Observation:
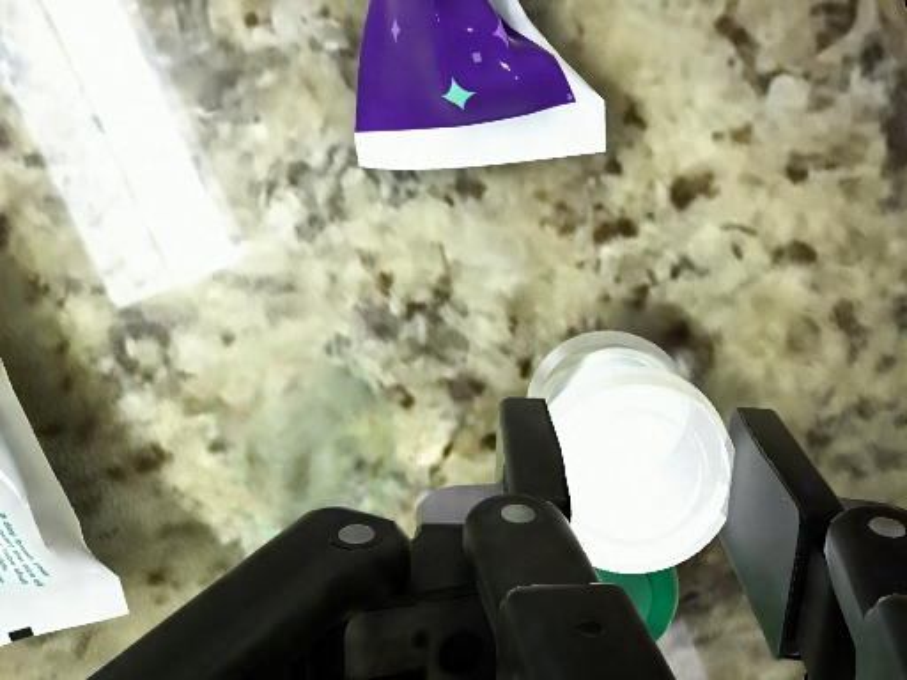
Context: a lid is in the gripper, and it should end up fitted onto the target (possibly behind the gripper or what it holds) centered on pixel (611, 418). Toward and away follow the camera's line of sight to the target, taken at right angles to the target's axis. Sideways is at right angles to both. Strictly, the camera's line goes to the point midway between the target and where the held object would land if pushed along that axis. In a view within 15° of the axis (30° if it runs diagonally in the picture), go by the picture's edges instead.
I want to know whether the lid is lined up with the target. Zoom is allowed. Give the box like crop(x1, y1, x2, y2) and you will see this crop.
crop(390, 240, 830, 680)
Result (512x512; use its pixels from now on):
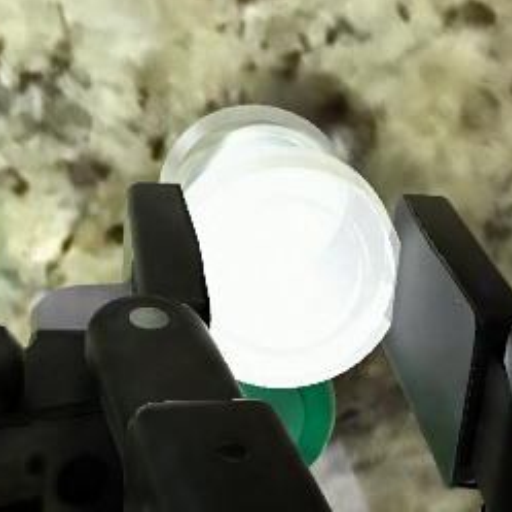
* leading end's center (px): [277, 258]

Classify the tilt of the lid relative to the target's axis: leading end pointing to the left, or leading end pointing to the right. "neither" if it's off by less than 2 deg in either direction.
neither
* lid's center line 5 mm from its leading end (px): [282, 273]

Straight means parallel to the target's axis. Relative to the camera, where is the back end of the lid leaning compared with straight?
Away from the camera
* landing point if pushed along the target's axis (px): [249, 182]
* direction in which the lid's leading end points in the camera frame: [0.01, -0.28, 0.96]

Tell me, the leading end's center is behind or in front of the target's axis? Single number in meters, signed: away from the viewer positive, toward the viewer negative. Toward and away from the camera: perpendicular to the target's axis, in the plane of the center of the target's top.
-0.0044

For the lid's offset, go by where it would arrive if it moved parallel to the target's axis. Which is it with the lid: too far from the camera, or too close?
Too close to the camera, 4.4 mm.
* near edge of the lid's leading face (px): [238, 153]
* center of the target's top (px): [257, 206]
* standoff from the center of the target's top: 0.0382 m
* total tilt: 4 deg
